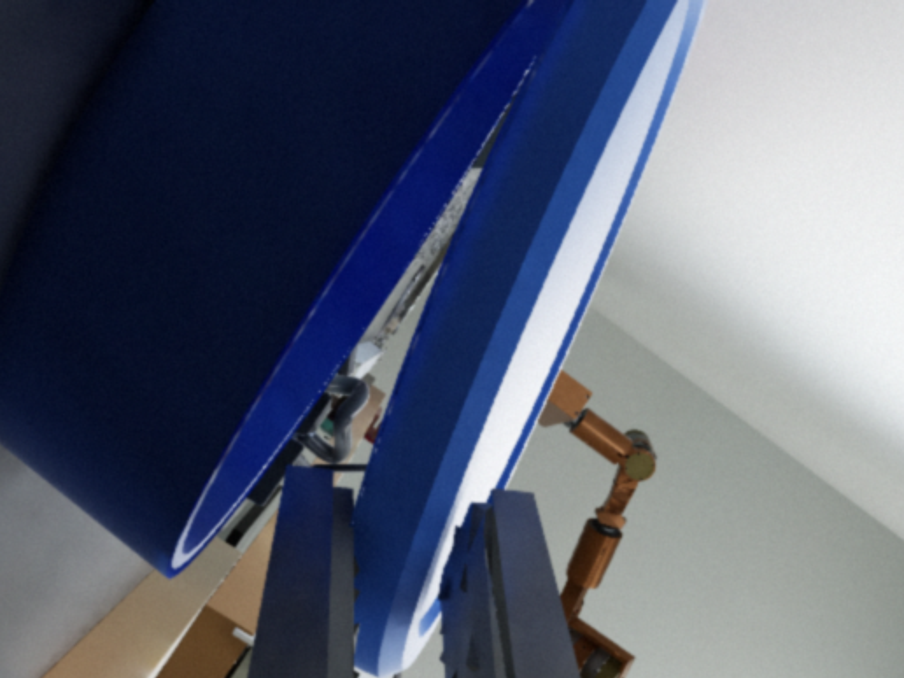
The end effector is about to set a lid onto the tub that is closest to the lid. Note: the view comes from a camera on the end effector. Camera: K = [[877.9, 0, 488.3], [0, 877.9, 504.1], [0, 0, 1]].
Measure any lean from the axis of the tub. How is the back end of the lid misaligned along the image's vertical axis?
Tilted up
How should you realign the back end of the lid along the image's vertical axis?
Tilt it down
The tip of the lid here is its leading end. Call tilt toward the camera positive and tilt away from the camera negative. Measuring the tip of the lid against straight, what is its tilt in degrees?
-11°
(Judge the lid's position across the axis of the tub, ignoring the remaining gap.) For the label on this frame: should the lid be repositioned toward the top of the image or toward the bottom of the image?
Bottom
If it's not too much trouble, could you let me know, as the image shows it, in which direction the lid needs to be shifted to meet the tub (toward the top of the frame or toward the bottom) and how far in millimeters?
Toward the bottom of the frame, 6.2 mm
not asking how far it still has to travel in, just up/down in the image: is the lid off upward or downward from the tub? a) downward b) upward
b
